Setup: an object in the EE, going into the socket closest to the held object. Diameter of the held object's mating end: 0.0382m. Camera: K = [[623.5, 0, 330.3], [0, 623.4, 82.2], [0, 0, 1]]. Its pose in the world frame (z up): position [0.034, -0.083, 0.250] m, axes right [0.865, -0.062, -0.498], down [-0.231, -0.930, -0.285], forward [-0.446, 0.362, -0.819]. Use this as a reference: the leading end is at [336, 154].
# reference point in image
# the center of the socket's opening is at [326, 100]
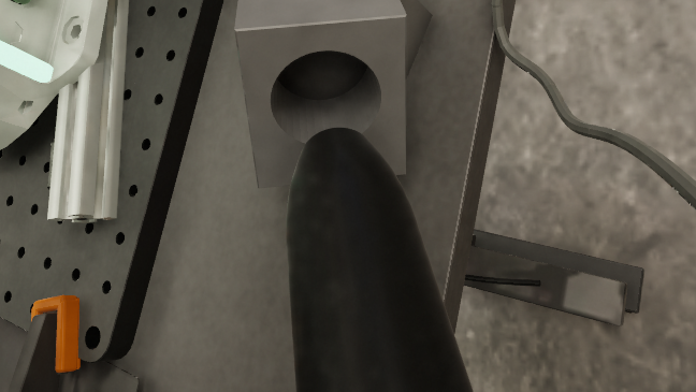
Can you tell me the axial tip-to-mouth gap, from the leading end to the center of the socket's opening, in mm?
12.1 mm
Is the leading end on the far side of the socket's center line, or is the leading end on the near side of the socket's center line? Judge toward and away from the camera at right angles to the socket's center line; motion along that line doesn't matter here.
far side
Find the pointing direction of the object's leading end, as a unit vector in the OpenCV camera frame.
[-0.11, -0.52, 0.85]
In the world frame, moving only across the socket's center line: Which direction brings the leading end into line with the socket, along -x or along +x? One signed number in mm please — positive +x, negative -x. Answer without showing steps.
4.1
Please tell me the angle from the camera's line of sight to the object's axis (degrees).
38°
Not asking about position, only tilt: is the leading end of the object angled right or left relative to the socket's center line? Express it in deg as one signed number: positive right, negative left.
-1
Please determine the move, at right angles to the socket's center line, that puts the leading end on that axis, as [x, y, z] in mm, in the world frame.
[4.1, 9.2, 11.0]
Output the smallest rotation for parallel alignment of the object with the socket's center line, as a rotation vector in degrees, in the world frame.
[-2, -1, 0]
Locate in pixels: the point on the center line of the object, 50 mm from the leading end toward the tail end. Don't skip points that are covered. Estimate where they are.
[356, 264]
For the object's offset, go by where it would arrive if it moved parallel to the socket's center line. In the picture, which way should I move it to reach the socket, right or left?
left
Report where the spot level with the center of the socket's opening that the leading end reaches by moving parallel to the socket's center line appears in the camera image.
[333, 134]
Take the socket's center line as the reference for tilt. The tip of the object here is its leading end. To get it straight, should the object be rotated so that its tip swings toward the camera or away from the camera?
Away from the camera
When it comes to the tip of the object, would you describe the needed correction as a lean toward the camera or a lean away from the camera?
Away
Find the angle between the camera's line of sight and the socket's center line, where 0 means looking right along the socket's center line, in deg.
32°
